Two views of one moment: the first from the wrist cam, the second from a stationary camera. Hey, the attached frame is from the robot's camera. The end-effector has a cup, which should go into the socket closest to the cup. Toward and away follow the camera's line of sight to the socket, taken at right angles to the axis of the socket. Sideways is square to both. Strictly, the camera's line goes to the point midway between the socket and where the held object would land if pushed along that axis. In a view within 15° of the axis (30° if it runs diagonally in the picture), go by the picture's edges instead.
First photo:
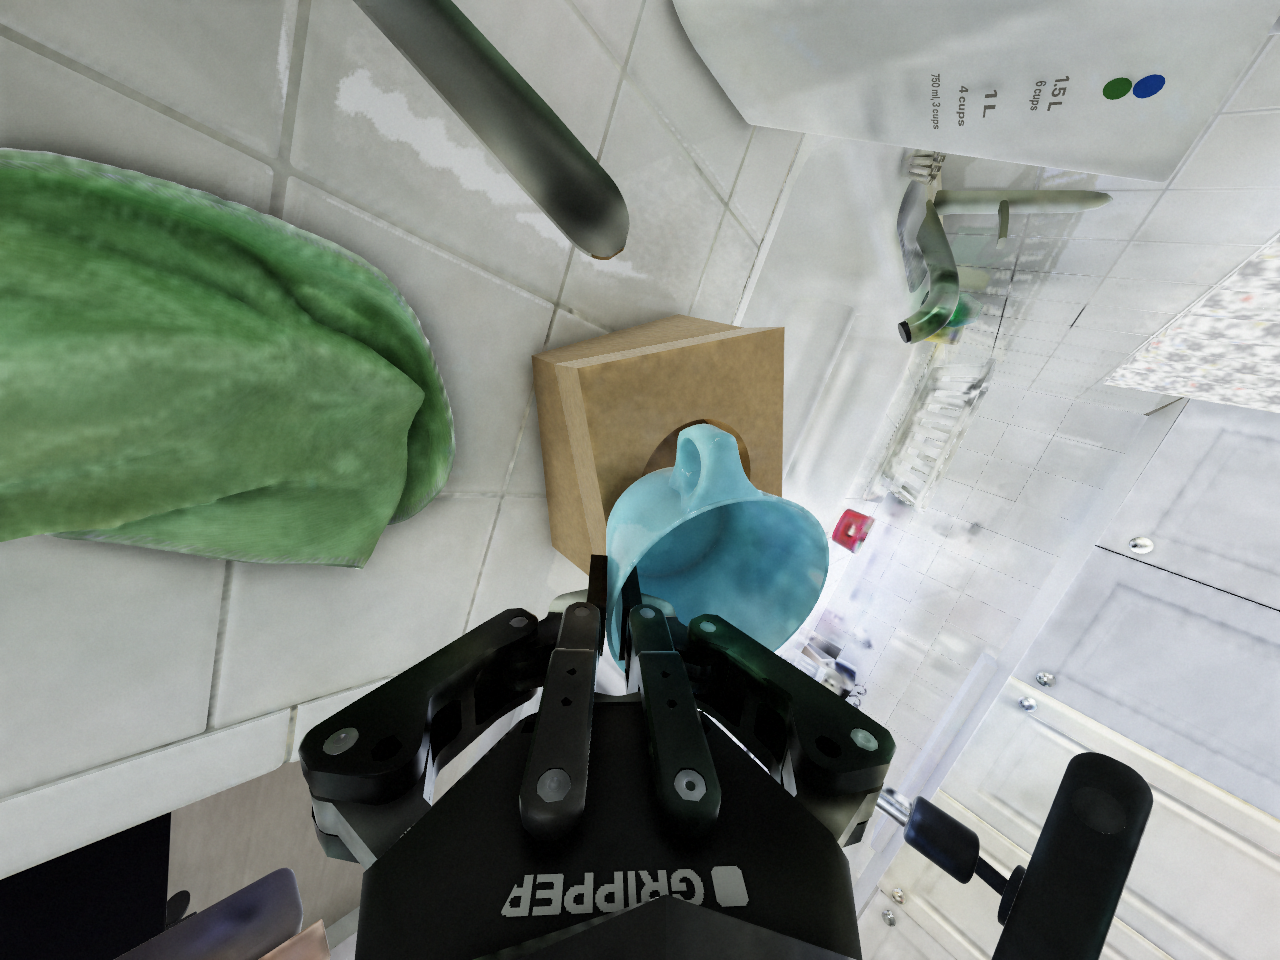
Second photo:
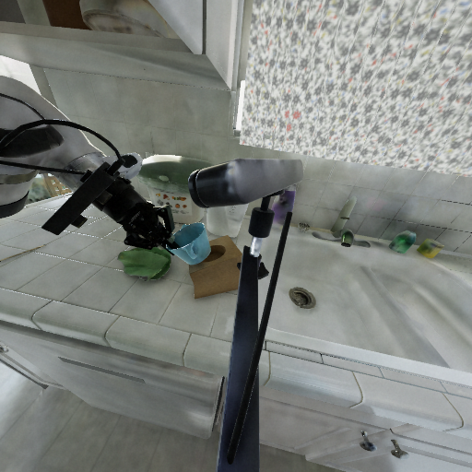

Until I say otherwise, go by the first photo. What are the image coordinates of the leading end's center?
(666, 522)
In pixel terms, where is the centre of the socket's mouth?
(698, 489)
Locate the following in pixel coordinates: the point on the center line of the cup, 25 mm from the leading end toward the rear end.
(685, 549)
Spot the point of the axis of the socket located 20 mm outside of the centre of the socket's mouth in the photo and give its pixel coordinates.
(720, 500)
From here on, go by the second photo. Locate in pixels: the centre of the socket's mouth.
(210, 253)
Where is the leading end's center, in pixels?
(199, 254)
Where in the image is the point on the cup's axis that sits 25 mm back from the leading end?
(193, 247)
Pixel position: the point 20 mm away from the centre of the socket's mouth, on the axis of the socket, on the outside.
(208, 246)
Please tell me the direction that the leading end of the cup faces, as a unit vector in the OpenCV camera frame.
[0.37, 0.76, 0.54]
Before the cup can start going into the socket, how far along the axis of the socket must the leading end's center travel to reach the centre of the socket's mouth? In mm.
9.6 mm
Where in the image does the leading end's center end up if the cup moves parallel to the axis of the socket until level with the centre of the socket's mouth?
(200, 258)
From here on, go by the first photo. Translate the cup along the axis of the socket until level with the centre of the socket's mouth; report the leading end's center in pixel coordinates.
(657, 515)
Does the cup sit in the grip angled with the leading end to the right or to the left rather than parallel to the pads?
Left
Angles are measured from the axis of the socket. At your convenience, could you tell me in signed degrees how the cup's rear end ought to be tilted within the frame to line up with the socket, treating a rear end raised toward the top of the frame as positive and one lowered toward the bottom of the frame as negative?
+13°
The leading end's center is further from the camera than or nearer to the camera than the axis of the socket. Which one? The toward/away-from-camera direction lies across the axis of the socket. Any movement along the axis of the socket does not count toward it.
Nearer
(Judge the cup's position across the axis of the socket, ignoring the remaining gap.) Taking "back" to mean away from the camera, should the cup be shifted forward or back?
back
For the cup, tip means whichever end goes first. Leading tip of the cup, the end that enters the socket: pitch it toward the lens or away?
Toward the lens
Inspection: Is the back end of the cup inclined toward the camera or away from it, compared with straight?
The back end is inclined 5° toward the camera.
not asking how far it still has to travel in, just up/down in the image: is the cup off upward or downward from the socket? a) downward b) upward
a
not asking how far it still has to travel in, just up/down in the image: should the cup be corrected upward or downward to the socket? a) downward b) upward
b
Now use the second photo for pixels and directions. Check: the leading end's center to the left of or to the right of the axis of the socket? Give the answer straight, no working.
Left
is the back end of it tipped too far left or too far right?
left
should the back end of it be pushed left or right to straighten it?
right
